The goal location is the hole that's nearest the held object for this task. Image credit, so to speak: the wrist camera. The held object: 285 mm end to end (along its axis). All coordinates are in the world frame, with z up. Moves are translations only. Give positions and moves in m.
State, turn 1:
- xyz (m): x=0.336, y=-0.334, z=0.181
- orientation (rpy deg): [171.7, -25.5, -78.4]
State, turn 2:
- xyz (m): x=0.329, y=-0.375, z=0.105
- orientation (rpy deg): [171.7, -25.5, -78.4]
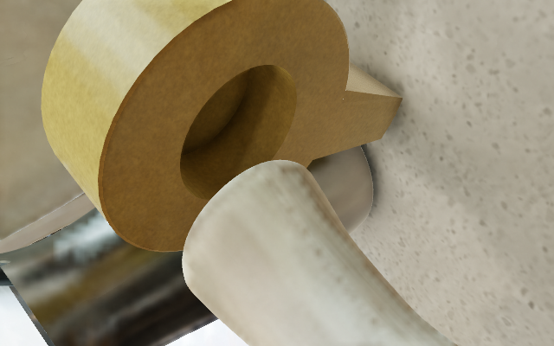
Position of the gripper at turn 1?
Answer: x=0.336, y=-0.334, z=0.181
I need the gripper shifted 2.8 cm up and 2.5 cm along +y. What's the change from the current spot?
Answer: x=0.000, y=0.025, z=0.028
